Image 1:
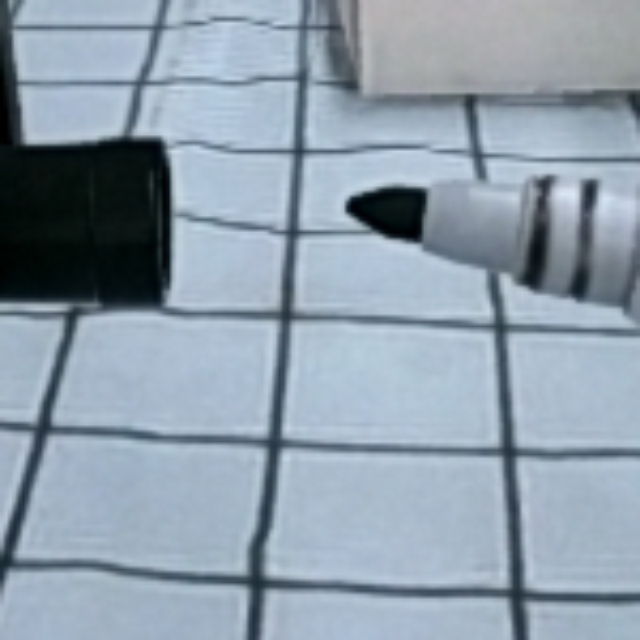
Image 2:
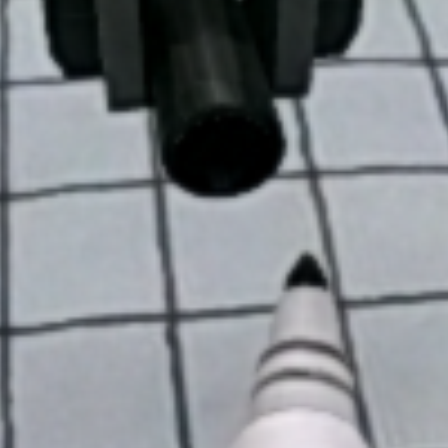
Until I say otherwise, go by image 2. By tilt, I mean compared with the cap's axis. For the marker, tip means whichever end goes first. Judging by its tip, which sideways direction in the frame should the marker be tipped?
Left
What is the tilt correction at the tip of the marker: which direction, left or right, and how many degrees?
Left, 11°
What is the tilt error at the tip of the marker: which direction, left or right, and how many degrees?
Right, 11°
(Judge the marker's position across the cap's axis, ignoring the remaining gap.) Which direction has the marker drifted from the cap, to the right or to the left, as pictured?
It has drifted to the right.
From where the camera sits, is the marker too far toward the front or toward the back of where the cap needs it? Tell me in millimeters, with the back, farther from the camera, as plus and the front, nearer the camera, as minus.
+4.6 mm
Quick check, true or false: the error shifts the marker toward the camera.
False
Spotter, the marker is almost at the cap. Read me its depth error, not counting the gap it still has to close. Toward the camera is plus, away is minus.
-4.6 mm
